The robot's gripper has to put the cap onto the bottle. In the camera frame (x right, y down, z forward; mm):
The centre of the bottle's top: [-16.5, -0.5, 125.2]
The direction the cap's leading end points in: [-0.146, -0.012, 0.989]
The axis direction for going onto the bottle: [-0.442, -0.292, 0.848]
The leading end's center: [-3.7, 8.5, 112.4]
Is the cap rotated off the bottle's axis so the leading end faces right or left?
right

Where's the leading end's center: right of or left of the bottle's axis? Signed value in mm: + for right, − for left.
4.8

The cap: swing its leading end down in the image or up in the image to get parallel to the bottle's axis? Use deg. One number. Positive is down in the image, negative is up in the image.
-18.1

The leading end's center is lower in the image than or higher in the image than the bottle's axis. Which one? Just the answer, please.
lower
